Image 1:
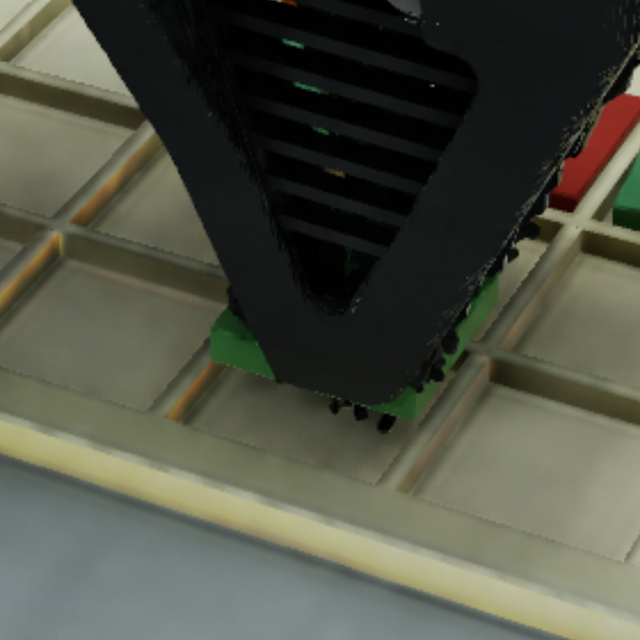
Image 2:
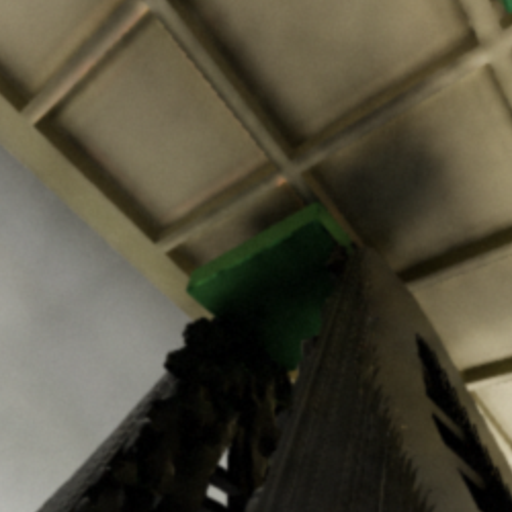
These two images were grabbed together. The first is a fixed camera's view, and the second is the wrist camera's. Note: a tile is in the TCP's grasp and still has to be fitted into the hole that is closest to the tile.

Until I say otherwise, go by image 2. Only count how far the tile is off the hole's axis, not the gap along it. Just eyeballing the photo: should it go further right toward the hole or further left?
It should go further left.
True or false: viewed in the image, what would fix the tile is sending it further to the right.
False
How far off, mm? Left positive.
-5.4 mm
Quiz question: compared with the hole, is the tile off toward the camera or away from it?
Toward it
